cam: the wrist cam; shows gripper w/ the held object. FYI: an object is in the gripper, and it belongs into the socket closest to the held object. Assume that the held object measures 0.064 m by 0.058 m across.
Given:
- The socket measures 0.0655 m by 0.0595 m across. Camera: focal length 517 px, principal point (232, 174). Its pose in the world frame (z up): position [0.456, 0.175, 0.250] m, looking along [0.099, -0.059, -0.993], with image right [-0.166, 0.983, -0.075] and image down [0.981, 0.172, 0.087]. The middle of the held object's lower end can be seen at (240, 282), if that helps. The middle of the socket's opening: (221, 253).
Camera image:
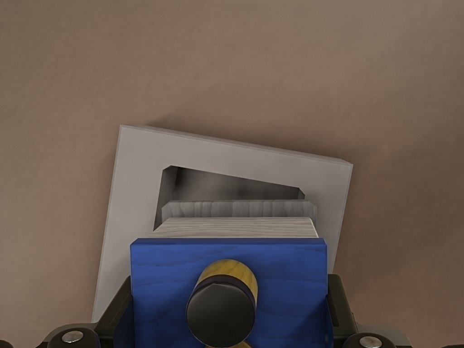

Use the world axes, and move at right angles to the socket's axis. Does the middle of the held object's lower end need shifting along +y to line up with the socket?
no

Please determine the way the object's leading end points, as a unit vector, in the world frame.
[0.00, 0.00, -1.00]

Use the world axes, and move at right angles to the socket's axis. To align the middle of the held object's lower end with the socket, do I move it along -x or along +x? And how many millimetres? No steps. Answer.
6 mm -x

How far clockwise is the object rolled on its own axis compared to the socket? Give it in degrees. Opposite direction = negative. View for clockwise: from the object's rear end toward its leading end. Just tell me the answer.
-11

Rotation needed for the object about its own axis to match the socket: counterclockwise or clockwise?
clockwise

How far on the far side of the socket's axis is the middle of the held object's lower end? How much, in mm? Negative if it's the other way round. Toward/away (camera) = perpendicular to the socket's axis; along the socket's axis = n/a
4

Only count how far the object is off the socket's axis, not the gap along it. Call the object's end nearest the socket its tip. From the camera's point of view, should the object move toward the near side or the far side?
Toward the near side.
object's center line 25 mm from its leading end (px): (235, 304)
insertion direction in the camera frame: [0.08, -0.09, 0.99]
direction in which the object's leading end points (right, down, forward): [0.08, -0.09, 0.99]
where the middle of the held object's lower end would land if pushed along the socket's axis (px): (242, 270)
